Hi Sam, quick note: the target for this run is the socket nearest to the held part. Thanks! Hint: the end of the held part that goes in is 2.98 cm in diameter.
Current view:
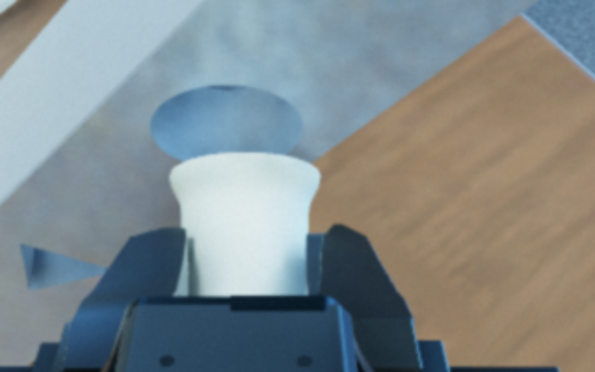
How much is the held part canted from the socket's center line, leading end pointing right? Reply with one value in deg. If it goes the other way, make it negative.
0

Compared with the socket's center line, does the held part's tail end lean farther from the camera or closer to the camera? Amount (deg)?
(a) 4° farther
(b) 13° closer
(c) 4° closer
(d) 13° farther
d

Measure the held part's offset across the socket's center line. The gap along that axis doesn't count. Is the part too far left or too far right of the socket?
right

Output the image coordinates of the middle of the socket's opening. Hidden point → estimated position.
(226, 129)

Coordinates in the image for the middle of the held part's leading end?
(244, 175)

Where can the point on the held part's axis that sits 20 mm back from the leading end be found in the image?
(245, 275)

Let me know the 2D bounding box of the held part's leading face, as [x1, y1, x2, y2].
[170, 151, 320, 197]

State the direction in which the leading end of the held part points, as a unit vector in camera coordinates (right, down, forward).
[0.00, -0.92, 0.39]

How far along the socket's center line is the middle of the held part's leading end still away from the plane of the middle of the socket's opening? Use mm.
9.8 mm

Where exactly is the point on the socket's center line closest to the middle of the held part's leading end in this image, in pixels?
(226, 171)

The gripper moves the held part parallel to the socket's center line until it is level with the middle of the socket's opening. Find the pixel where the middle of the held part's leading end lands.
(244, 134)
